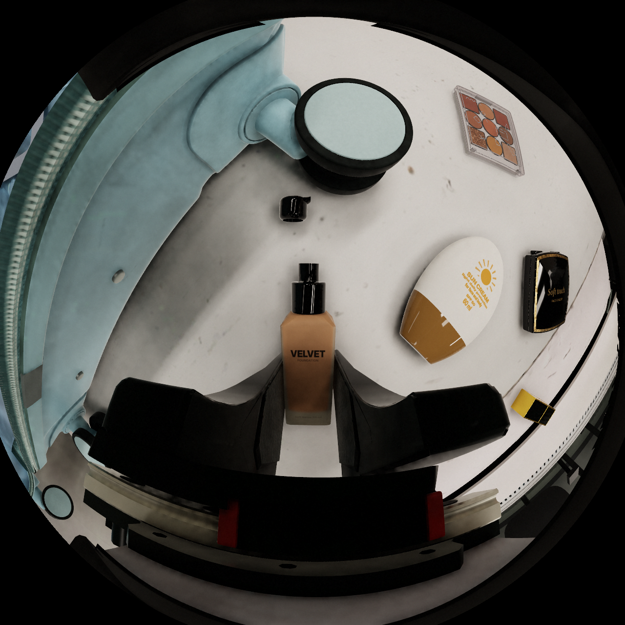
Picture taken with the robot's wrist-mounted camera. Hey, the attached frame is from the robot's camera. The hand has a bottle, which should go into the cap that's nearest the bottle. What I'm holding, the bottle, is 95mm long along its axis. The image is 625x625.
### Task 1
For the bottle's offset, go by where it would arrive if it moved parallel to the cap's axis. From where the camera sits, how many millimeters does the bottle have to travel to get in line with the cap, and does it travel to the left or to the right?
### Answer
9.2 mm, to the left
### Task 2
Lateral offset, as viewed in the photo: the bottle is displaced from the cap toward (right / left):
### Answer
Right
